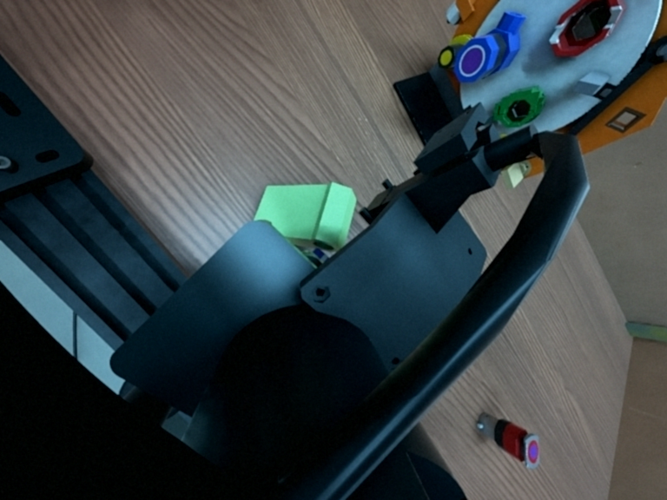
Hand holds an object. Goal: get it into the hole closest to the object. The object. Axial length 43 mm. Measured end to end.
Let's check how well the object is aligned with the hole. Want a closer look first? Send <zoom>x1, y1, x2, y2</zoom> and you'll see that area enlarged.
<zoom>280, 220, 380, 320</zoom>
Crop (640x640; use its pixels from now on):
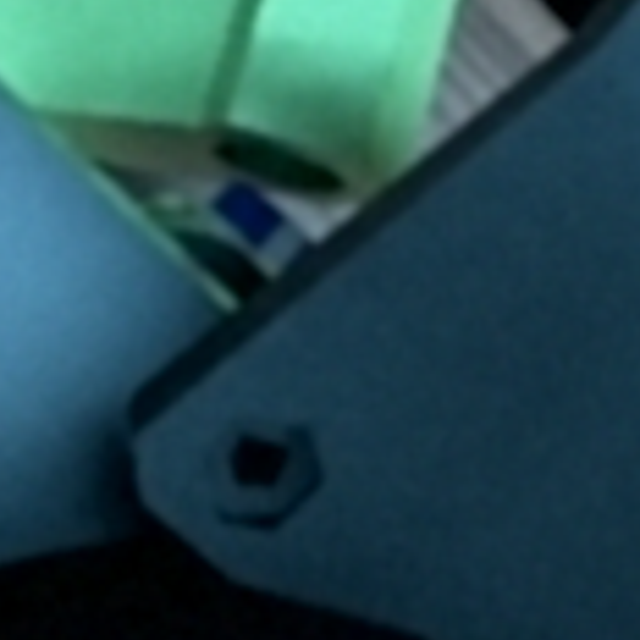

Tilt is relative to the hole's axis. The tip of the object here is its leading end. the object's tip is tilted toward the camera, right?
yes

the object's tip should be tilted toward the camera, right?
no

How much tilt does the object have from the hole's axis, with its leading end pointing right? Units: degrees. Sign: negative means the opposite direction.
25.7

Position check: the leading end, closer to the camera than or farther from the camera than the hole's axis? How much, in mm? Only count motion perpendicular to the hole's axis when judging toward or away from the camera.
Hard to tell from this view: probably between 1.0 mm farther and 13.0 mm farther. A closer look or another angle would help.
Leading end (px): (282, 221)
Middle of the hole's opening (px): (279, 168)
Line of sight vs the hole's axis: 75.6°
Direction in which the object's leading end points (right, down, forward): [0.65, -0.74, 0.17]
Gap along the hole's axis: 5.4 mm
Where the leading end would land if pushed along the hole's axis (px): (292, 183)
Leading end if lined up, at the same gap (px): (268, 207)
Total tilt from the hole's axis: 26.1°
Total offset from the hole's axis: 6.1 mm
